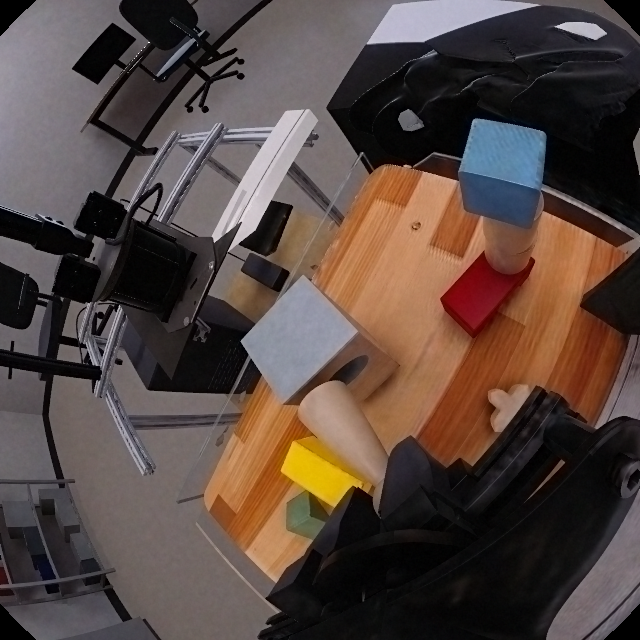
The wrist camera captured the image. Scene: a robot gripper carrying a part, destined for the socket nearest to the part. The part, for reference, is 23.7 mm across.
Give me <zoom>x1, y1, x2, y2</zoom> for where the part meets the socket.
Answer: <zoom>220, 290, 480, 550</zoom>
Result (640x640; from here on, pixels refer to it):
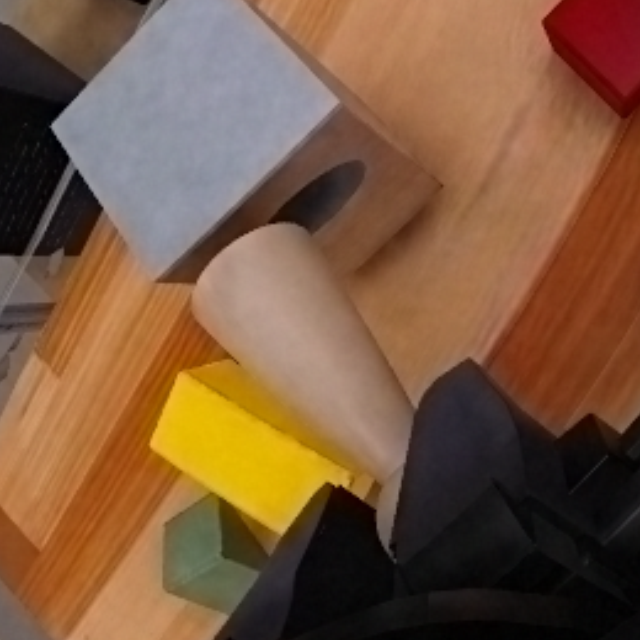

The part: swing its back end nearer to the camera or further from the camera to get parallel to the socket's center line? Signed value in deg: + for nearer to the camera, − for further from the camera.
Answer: -16

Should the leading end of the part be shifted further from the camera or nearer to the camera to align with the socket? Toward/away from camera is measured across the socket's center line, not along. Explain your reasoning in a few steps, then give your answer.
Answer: Leading end at [253, 277], socket at [311, 210]
Gap along the axis ≈ 8.6 mm
Pushed straight in, it lands at [224, 239]
Its miss has a component of 32.3 px nearer to the camera
Scale that way ≈ 1.73 px/mm
Offset = 32.3 / 1.73 = 18.7 mm
Final answer: further
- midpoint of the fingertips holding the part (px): [434, 485]
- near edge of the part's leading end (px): [224, 248]
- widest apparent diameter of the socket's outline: 142 px
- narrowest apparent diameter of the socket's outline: 42 px
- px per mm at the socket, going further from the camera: 1.5
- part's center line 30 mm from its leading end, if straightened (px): [366, 418]
